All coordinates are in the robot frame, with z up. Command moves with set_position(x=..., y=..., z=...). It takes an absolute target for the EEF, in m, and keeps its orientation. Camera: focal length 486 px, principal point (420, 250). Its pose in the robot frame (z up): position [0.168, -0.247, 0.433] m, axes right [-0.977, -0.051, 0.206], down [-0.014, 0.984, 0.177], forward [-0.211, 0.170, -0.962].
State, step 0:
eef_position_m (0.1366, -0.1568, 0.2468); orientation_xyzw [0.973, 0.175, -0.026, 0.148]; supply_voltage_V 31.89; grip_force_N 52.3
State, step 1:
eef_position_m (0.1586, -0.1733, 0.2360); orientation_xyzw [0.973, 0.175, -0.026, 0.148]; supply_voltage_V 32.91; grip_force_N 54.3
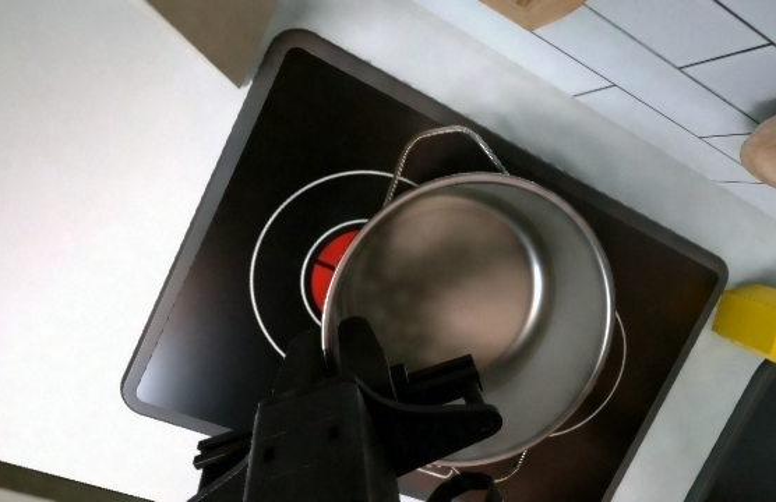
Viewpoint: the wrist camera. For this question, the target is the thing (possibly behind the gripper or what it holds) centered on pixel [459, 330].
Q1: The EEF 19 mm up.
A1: set_position(x=0.1586, y=-0.1733, z=0.2550)
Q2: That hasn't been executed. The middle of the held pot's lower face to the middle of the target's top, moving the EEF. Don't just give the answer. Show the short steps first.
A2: Now at (0.1586, -0.1733, 0.2360)
Move by (-0.0098, 0.0202, -0.0034)
x: 0.1586 - 0.0098 = 0.1488
y: -0.1733 + 0.0202 = -0.1531
z: 0.2360 - 0.0034 = 0.2326
So: set_position(x=0.1488, y=-0.1531, z=0.2326)
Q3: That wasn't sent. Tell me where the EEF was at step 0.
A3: (0.1366, -0.1568, 0.2468)
